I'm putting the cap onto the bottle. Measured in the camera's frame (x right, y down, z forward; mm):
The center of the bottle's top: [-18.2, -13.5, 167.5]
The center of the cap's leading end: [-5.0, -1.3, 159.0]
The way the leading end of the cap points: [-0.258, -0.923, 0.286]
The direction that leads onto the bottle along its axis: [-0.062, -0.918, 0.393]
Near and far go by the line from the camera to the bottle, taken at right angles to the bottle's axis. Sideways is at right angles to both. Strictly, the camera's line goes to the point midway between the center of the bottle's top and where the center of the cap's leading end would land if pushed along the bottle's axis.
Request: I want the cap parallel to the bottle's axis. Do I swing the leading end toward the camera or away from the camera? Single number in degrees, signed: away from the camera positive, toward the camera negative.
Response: 5
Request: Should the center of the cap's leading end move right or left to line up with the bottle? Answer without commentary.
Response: Left
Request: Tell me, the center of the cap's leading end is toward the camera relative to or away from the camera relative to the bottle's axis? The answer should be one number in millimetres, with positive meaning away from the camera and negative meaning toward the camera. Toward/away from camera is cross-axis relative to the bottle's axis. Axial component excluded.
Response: -4
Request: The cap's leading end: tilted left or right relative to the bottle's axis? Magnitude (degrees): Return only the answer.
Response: 12° left
